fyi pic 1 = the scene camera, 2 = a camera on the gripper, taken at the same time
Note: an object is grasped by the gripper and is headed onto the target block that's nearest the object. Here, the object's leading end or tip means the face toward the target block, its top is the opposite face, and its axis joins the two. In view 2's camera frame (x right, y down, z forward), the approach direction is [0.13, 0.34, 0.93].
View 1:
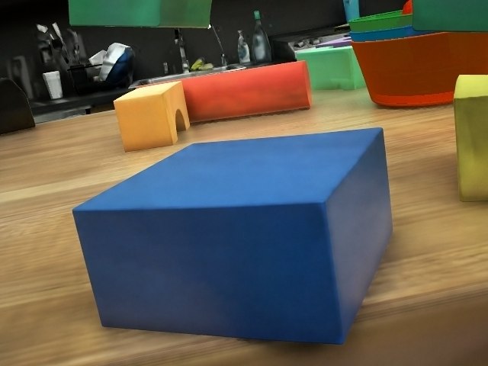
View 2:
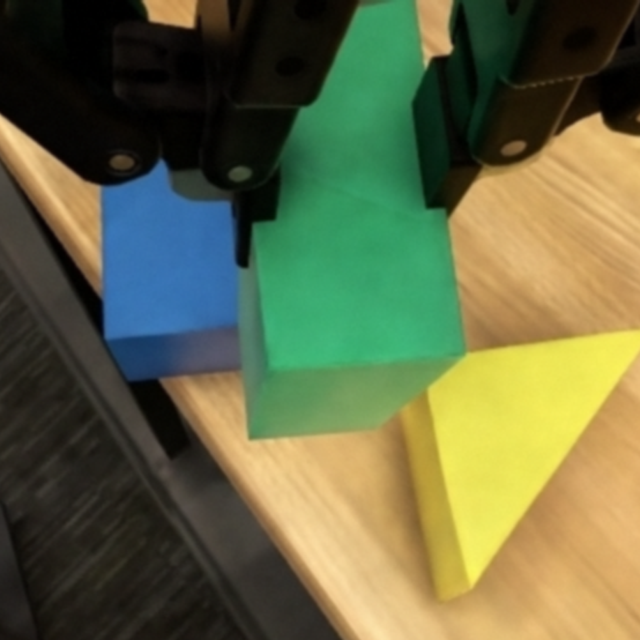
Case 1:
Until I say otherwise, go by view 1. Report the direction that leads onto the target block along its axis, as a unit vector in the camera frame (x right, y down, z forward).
[0.17, 0.95, 0.27]
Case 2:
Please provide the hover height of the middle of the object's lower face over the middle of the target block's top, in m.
0.037
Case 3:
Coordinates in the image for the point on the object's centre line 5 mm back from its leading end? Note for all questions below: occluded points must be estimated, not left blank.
[293, 13]
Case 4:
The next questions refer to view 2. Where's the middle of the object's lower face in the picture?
[287, 190]
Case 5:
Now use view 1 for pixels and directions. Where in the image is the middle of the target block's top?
[241, 164]
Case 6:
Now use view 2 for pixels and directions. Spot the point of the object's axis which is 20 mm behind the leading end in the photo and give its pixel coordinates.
[294, 153]
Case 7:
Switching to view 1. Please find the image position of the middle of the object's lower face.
[292, 29]
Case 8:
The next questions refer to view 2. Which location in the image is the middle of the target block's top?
[204, 236]
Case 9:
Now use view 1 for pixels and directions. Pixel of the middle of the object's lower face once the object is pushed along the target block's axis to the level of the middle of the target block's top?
[308, 138]
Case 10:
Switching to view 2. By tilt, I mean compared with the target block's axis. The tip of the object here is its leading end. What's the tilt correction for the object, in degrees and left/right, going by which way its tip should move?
5° right
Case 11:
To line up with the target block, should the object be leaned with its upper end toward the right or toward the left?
Its upper end should be leaned toward the left.
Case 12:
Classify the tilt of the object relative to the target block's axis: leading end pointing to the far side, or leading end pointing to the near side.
far side
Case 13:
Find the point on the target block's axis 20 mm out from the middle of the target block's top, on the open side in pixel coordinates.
[197, 201]
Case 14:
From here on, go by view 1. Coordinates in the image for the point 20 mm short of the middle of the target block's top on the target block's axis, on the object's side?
[230, 100]
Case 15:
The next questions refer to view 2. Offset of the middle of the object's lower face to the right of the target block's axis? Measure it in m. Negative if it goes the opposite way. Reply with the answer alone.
0.029
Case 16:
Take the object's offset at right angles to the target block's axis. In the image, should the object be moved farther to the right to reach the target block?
No
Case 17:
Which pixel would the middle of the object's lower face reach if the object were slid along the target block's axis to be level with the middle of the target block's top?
[288, 257]
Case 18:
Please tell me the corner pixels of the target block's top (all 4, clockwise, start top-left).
[99, 164], [299, 137], [323, 317], [101, 342]
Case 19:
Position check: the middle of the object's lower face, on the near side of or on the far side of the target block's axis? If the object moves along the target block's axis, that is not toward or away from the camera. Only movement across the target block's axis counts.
near side
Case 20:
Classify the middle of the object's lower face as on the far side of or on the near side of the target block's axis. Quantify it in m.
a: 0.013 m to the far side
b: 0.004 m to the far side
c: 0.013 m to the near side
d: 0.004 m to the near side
c
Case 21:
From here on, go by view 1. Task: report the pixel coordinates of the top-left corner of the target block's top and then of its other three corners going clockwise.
[66, 210], [192, 142], [385, 126], [326, 202]
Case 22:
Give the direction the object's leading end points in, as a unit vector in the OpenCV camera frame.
[-0.02, 0.97, 0.25]
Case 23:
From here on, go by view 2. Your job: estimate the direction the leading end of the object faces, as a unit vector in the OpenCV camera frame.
[0.03, 0.19, 0.98]
